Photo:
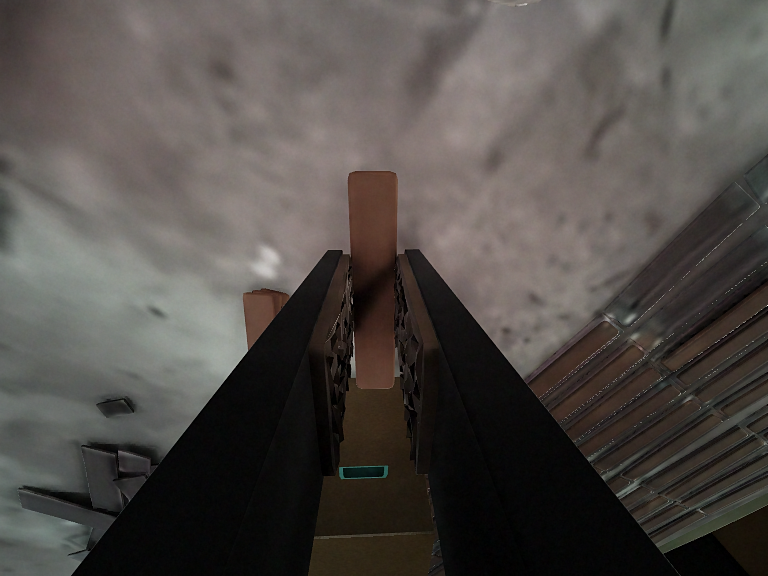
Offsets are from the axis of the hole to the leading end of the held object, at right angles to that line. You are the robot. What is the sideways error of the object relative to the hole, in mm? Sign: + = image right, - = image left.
+4.0 mm
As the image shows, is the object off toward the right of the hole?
Yes
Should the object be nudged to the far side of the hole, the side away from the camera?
No
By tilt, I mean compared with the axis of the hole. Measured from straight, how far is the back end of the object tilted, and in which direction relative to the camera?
3.9°, away from the camera
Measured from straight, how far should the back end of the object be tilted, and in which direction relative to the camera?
3.9°, toward the camera
